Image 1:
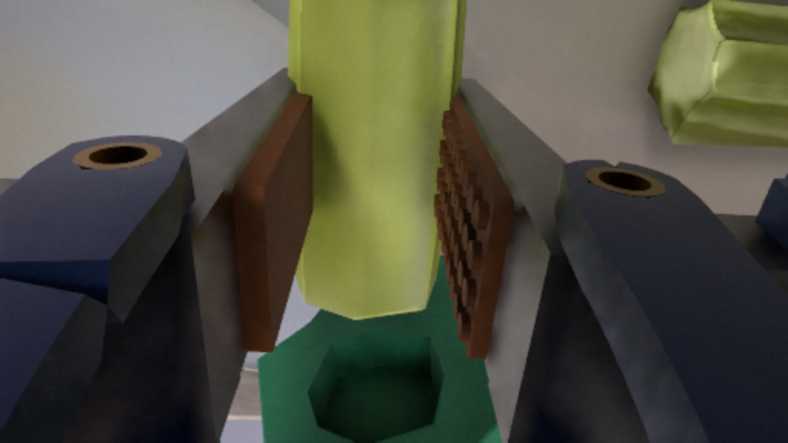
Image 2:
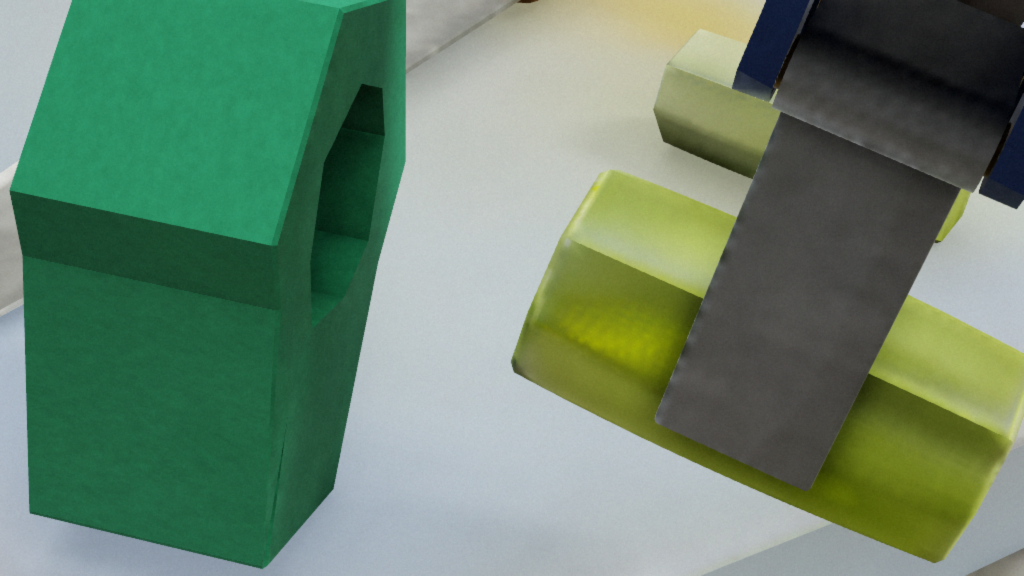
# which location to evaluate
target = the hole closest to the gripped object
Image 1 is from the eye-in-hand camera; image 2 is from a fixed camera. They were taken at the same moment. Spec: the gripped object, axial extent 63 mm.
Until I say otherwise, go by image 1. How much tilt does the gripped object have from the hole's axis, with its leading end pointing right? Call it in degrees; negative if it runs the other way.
-8
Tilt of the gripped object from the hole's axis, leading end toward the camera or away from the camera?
Toward
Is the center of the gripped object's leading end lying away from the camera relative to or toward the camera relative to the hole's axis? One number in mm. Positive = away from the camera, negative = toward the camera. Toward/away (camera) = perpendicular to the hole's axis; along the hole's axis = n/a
2.7
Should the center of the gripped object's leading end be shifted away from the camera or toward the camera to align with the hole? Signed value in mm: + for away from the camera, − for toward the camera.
-2.7
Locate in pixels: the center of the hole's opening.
x=376, y=382
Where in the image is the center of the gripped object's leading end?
x=367, y=282
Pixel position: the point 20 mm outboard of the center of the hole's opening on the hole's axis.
x=371, y=327
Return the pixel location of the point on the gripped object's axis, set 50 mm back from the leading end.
x=382, y=35
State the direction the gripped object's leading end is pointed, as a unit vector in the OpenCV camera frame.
[-0.07, 0.90, 0.42]
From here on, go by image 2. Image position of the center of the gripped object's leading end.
x=562, y=259
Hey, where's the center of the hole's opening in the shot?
x=349, y=198
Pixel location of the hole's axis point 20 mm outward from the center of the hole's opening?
x=487, y=227
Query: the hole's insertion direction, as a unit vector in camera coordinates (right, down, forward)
[-0.97, -0.20, 0.15]
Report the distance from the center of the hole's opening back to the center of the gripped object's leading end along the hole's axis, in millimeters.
31.1 mm
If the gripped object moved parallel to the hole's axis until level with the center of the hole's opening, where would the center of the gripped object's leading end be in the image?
x=348, y=215
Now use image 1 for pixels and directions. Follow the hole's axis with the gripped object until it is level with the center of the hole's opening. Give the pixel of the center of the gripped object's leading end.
x=376, y=372
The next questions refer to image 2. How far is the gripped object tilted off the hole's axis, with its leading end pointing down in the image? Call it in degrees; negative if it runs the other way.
-14
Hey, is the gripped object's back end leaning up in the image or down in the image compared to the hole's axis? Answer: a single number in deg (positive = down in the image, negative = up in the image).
14
